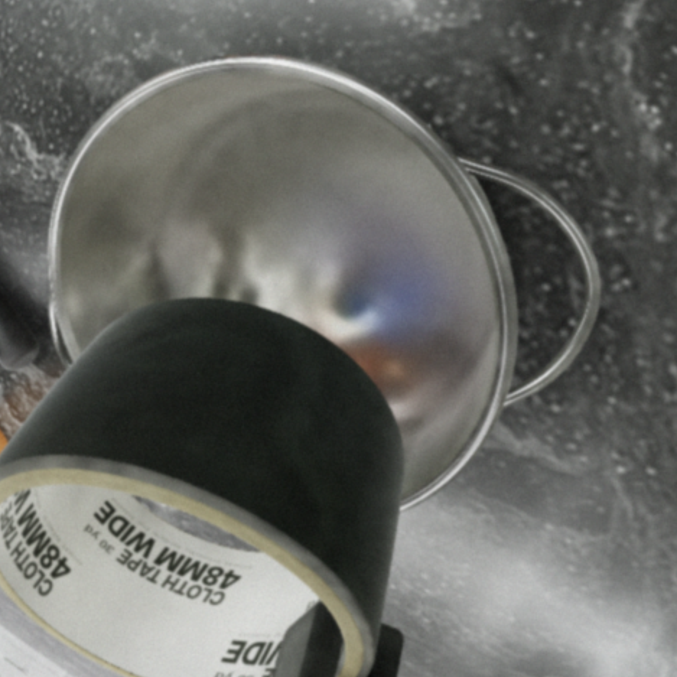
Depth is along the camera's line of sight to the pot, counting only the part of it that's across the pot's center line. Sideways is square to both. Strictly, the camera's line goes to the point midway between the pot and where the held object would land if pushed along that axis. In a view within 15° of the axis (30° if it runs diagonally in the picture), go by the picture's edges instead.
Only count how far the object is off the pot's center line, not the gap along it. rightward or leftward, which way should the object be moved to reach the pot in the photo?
leftward
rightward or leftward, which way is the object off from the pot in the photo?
rightward
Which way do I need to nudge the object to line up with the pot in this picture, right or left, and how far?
Left, 21 mm
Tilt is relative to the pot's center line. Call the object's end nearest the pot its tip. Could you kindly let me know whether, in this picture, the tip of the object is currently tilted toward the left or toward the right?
The tip is tilted toward the left.
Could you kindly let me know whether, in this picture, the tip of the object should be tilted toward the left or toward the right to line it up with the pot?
The tip should be tilted toward the right.
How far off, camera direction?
23 mm too far from the camera.
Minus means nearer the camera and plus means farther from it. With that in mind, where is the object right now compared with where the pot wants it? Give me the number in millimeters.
+23 mm
